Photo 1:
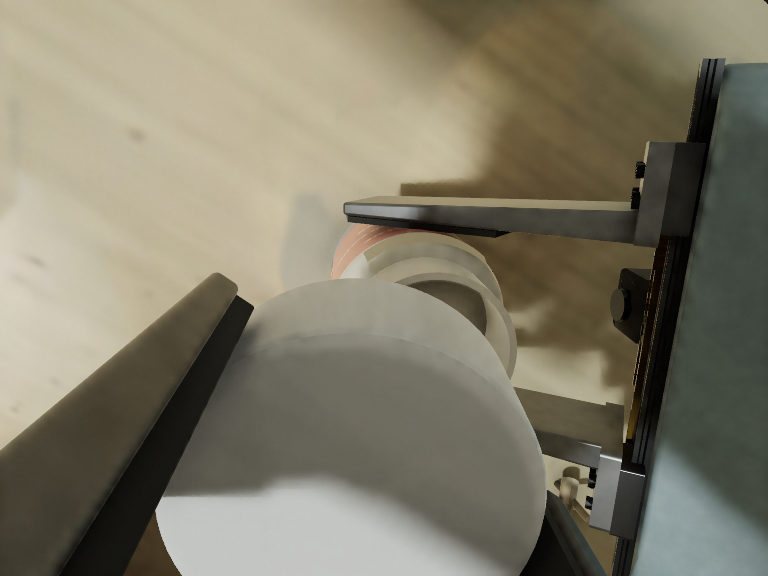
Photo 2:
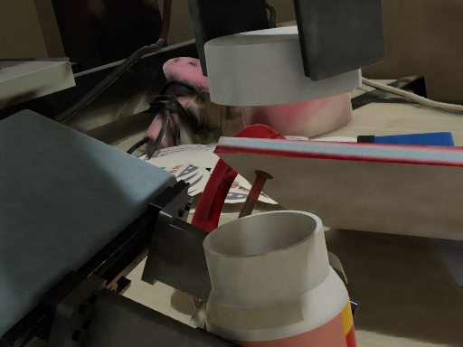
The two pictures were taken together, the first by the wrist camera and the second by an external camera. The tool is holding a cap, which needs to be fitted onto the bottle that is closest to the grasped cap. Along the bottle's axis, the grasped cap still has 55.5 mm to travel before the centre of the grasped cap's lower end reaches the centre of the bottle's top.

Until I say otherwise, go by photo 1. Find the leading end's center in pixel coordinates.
[356, 429]
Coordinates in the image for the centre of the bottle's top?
[432, 356]
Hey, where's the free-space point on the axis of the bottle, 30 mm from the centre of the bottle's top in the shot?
[456, 409]
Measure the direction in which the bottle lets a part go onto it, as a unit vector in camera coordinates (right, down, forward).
[-0.09, -0.26, 0.96]
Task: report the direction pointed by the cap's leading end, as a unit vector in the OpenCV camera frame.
[-0.02, -0.32, 0.95]
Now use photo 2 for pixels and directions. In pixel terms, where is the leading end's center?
[285, 90]
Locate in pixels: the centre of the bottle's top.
[261, 232]
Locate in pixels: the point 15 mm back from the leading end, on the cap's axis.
[281, 47]
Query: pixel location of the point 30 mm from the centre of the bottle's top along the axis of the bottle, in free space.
[246, 158]
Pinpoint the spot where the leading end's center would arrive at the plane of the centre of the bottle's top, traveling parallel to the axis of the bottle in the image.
[313, 238]
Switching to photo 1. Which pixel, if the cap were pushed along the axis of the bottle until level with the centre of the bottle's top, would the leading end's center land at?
[347, 321]
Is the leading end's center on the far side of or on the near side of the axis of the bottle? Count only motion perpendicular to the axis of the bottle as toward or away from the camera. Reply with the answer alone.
Near side
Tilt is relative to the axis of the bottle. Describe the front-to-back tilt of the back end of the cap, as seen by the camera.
Leaning away from the camera
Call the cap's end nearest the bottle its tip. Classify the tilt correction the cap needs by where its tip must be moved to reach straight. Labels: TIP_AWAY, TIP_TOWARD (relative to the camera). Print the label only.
TIP_AWAY
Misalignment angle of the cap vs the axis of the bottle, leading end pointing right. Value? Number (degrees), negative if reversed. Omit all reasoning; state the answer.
5
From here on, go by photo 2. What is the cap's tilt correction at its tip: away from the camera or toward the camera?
The tip needs 2° away from the camera.
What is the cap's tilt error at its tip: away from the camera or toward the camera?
The tip is off by 2° toward the camera.
